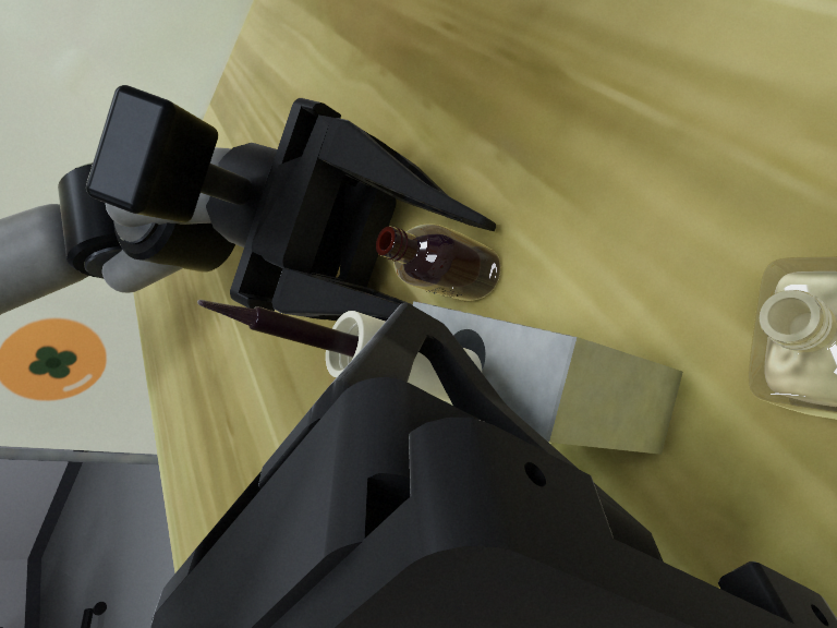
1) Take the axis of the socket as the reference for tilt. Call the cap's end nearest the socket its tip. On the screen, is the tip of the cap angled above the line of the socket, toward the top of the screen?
No

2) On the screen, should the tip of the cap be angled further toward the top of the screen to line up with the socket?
Yes

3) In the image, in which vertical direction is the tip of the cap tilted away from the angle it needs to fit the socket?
Down

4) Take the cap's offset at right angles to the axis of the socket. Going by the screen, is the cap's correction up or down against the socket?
The correction is up on the screen.

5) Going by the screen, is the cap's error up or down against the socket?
The error is down on the screen.

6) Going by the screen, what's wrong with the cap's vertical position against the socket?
It's low

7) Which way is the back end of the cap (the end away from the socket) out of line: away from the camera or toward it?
Away from the camera

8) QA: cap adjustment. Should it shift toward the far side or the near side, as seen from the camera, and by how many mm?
Far side, 3 mm

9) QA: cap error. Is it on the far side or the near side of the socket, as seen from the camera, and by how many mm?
Near side, 3 mm

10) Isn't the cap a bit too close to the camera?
Yes
